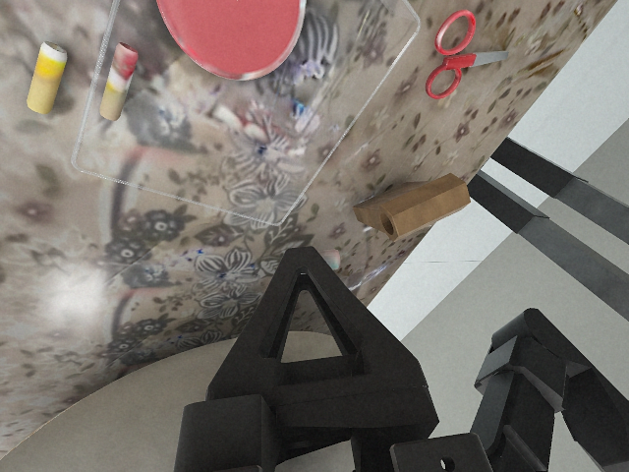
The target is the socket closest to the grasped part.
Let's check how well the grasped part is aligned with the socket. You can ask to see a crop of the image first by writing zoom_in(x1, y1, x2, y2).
zoom_in(320, 180, 420, 280)
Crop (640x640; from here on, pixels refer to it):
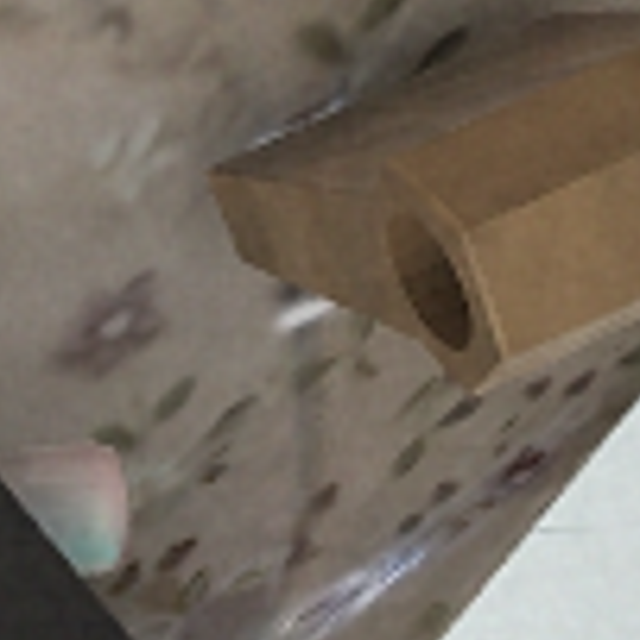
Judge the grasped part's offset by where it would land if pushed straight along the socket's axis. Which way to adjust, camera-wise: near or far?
Near.
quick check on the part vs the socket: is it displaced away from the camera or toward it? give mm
away from the camera, 8 mm
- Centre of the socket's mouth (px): (428, 281)
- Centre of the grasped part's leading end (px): (118, 503)
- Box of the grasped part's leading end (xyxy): [105, 439, 132, 569]
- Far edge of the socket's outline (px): (405, 293)
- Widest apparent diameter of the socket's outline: 155 px
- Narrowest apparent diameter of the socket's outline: 55 px
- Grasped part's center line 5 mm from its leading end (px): (57, 511)
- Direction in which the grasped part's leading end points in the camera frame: [0.99, -0.12, 0.08]
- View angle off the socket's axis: 70.0°
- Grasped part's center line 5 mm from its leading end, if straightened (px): (63, 529)
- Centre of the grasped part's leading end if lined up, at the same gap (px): (101, 432)
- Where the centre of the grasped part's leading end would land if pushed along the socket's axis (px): (430, 358)
